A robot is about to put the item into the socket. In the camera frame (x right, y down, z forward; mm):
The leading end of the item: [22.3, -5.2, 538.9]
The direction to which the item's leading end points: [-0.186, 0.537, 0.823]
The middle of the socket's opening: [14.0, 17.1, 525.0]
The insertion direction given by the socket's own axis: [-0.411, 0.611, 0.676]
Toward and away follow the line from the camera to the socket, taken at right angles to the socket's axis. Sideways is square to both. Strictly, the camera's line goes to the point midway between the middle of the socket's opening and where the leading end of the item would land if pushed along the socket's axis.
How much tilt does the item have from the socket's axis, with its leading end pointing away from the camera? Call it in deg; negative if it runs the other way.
+14
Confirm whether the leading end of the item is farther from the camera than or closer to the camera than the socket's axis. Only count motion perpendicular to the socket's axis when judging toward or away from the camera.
Farther
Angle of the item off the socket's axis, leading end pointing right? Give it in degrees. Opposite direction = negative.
+8
